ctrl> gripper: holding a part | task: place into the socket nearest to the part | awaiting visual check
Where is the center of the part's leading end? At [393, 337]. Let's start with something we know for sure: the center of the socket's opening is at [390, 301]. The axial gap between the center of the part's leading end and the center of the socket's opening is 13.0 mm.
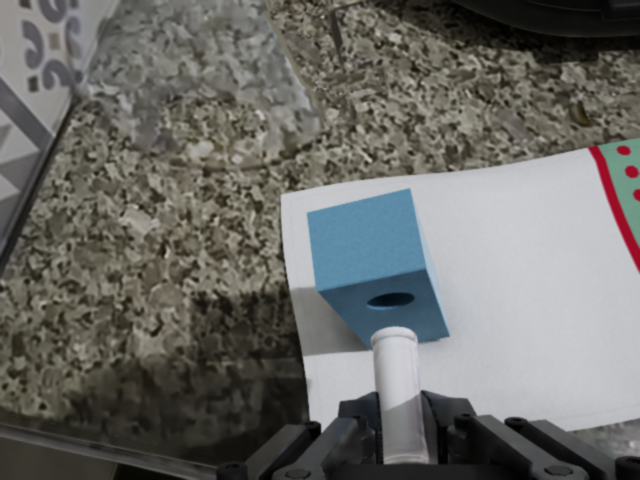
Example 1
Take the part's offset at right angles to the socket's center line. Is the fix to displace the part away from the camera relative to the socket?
No
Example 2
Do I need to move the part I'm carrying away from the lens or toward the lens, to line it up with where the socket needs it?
I need to move it toward the lens.
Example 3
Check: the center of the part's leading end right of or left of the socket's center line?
Left
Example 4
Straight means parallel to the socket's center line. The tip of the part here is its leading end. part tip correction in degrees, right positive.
-4
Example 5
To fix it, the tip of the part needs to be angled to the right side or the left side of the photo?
It needs to be angled to the left side.
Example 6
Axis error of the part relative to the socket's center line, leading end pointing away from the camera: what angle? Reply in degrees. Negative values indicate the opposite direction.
13
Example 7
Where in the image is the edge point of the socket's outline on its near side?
[389, 293]
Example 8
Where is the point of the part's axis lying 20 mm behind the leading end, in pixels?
[397, 384]
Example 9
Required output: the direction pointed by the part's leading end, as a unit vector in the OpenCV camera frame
[-0.01, -0.79, 0.61]
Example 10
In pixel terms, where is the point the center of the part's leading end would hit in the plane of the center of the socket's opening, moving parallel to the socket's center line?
[388, 306]
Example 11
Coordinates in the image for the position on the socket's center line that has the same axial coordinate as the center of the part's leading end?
[395, 332]
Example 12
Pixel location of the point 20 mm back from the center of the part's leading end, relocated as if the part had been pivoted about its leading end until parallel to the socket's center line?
[402, 387]
